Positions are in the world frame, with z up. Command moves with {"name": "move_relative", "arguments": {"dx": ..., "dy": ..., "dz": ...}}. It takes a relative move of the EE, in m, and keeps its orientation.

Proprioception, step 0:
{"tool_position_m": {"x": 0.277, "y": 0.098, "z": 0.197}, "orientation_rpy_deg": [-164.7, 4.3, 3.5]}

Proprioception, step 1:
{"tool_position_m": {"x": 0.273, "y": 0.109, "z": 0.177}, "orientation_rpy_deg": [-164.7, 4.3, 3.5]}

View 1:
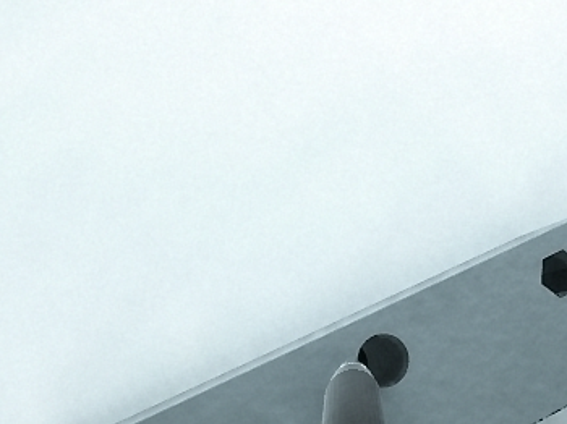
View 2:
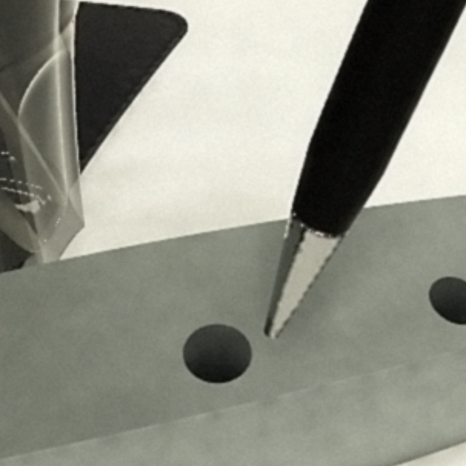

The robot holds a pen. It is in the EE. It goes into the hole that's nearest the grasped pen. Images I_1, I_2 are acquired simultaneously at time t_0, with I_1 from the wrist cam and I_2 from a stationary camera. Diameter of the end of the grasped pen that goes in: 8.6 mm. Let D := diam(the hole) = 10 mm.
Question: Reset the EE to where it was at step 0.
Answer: {"name": "move_relative", "arguments": {"dx": 0.004, "dy": -0.011, "dz": 0.020}}
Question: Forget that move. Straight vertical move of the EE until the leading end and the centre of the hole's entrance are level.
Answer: {"name": "move_relative", "arguments": {"dx": 0.000, "dy": 0.000, "dz": -0.007}}
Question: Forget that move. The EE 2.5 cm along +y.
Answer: {"name": "move_relative", "arguments": {"dx": 0.000, "dy": 0.025, "dz": 0.000}}
